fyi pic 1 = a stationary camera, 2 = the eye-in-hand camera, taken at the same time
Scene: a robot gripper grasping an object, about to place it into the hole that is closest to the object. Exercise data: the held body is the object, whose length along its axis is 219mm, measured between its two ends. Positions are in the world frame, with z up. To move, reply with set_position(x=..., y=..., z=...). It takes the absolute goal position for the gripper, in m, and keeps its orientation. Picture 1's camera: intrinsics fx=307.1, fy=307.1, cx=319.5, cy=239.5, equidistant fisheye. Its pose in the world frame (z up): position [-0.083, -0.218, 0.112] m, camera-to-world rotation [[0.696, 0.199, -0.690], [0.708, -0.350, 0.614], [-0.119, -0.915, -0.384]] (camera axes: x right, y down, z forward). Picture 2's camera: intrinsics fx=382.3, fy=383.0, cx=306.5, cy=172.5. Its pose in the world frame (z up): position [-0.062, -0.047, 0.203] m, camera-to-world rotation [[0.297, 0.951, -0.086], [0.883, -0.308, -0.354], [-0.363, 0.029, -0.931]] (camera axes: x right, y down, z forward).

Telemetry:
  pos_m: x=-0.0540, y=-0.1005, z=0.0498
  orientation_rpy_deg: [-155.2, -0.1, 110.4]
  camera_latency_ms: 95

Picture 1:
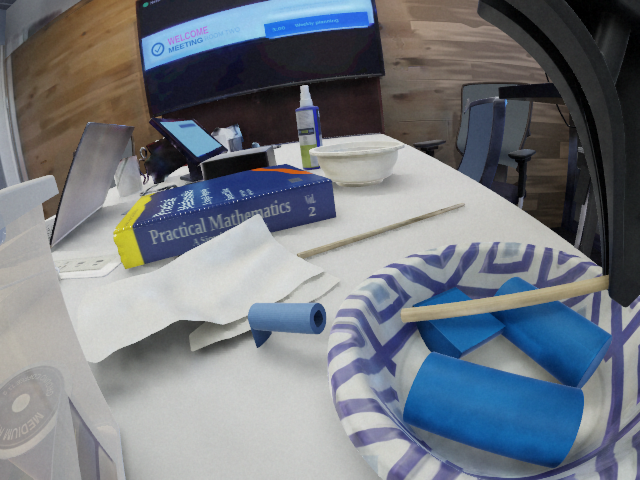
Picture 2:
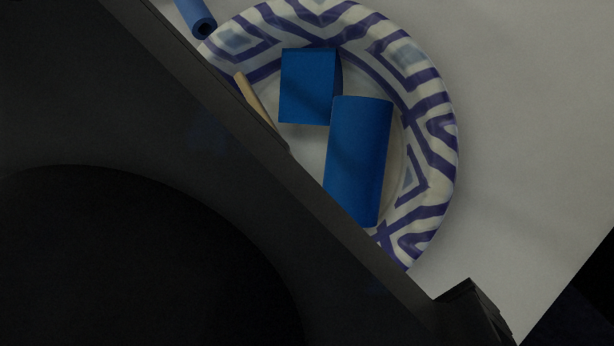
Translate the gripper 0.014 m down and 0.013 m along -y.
set_position(x=-0.0540, y=-0.1135, z=0.0358)
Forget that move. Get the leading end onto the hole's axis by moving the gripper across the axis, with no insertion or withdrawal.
set_position(x=-0.0532, y=-0.1029, z=0.0502)
